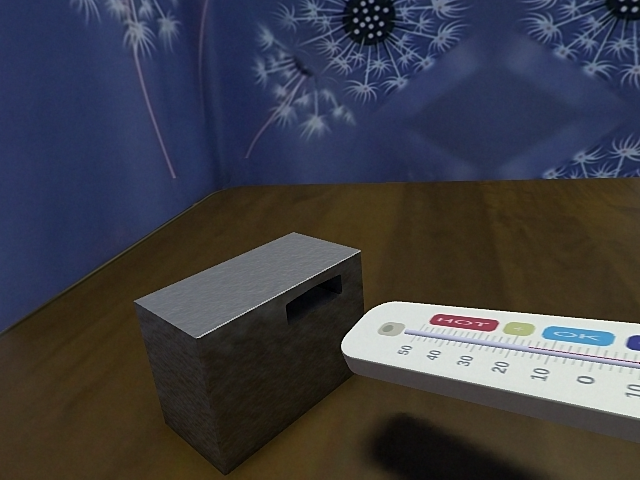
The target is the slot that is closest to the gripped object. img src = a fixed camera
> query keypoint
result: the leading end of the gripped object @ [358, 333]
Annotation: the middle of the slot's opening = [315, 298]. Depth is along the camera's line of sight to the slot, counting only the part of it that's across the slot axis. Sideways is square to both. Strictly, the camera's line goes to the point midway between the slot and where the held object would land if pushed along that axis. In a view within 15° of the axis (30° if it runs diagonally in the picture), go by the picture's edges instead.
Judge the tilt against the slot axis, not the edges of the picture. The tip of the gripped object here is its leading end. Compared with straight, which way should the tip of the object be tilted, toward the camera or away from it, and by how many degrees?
Toward the camera, 7°
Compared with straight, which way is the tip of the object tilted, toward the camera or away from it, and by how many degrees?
Away from the camera, 7°
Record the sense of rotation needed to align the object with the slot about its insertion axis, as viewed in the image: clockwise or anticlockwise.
clockwise
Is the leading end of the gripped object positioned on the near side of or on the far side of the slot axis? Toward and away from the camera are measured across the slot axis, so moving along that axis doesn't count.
Near side
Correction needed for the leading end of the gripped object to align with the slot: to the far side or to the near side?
Far side
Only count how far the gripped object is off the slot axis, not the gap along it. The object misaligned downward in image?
Yes
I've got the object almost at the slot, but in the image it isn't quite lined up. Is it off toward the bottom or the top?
bottom
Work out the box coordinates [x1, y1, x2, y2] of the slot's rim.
[285, 275, 342, 323]
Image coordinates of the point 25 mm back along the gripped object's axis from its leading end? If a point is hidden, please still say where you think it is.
[418, 342]
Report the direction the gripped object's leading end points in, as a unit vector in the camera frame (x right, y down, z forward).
[-0.70, 0.02, 0.71]
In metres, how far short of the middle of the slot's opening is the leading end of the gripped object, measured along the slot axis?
0.029 m
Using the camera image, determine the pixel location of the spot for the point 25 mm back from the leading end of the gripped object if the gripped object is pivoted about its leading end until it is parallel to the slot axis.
[419, 358]
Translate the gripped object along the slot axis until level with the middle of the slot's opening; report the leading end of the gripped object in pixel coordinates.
[302, 309]
